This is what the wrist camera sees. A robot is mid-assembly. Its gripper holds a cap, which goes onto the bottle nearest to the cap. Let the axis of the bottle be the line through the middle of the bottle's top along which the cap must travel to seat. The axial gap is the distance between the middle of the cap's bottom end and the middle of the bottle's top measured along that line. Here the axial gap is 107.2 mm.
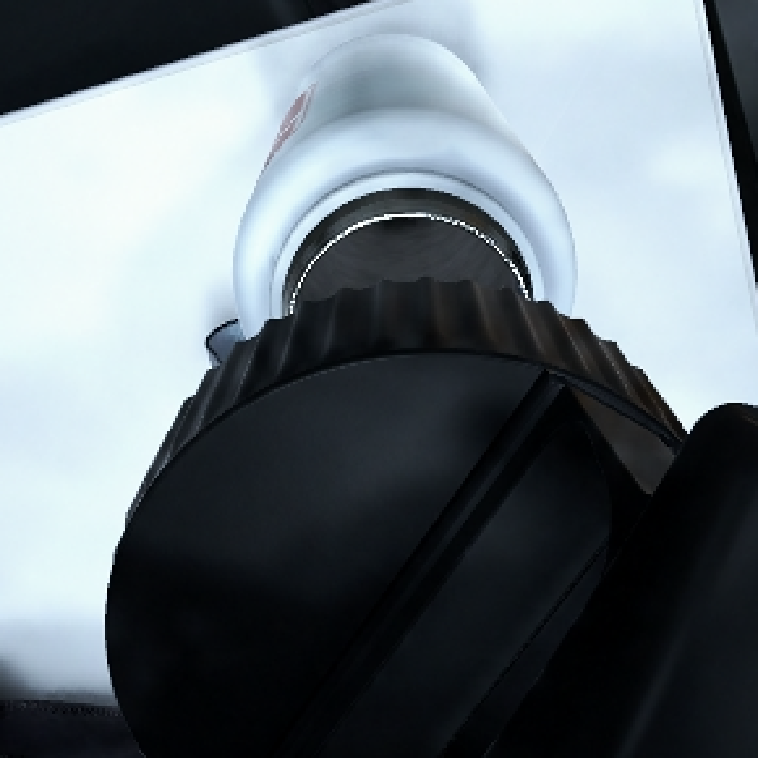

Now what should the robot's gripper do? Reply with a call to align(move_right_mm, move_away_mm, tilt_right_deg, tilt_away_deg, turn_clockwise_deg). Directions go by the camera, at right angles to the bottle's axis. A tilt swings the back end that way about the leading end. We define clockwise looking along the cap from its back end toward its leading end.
align(0.8, 16.3, 0, 0, 0)
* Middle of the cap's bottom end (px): (423, 531)
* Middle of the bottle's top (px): (409, 332)
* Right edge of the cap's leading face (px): (694, 507)
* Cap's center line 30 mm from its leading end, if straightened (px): (437, 699)
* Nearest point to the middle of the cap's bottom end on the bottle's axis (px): (439, 637)
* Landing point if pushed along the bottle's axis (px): (400, 265)
